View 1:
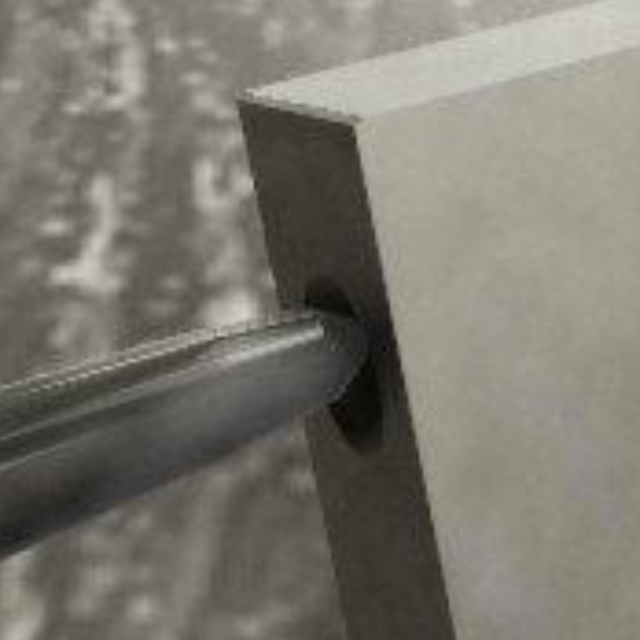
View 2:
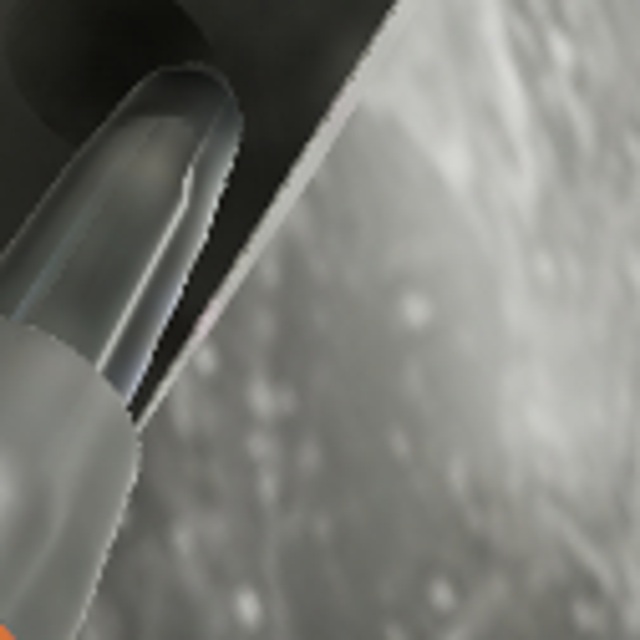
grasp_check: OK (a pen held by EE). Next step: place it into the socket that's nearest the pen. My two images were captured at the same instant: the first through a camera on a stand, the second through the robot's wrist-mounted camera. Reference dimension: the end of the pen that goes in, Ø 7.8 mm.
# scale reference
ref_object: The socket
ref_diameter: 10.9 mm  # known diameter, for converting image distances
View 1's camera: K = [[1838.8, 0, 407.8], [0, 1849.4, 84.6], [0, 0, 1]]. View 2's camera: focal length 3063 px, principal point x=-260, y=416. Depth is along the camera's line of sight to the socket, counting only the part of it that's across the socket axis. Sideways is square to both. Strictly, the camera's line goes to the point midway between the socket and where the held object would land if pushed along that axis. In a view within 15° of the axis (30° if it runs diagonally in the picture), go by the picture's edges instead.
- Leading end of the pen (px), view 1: x=360, y=338
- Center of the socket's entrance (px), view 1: x=342, y=365
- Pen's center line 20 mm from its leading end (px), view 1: x=6, y=470
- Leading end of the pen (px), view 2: x=207, y=80
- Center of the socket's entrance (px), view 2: x=111, y=67
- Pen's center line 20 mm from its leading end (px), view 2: x=38, y=368
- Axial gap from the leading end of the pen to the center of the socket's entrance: 0 mm
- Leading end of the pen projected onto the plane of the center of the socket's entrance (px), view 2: x=207, y=80
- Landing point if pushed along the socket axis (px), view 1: x=361, y=338
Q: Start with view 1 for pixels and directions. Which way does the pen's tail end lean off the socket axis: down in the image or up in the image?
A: Down
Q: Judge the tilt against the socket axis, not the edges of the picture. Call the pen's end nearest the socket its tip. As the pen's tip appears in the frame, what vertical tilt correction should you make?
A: Tip tilted down
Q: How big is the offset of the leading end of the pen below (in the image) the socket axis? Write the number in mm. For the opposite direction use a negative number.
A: -1
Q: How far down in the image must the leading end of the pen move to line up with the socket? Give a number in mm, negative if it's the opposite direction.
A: 1
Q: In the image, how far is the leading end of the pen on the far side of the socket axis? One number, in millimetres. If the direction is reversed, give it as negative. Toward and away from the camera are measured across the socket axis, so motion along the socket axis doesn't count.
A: -5
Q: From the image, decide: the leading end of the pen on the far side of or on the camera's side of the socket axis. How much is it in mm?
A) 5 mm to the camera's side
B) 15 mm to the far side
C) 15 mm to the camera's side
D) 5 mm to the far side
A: A
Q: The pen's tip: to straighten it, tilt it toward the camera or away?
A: Toward, by 3°.
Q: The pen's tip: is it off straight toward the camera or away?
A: Away, by 3°.
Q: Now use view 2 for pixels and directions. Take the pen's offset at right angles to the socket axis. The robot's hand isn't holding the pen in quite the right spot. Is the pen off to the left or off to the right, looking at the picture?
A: It's off to the right.
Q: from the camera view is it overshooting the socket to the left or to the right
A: to the right
